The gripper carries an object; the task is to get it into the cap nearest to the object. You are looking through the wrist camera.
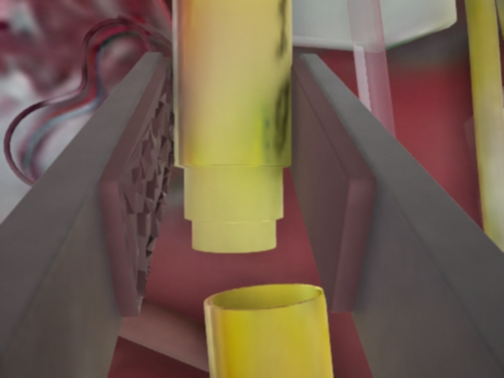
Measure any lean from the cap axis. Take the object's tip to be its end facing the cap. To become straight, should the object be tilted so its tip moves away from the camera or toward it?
It should be tilted so its tip moves toward the camera.
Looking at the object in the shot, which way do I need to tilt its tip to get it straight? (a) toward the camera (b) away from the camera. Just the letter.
a
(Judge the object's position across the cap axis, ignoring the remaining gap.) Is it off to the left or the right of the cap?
left
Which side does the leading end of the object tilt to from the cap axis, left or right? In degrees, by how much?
left, 5°
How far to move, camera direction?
2.2 mm toward the camera.
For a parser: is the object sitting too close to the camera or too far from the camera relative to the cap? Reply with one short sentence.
It is too far from the camera.
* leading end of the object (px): (234, 246)
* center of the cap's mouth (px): (264, 296)
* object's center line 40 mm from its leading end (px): (232, 50)
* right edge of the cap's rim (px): (317, 290)
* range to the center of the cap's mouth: 9.1 cm
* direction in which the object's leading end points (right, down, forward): [0.01, 1.00, 0.02]
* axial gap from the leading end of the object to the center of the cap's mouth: 10.2 mm
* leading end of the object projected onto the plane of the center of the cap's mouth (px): (238, 296)
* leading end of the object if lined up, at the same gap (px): (259, 244)
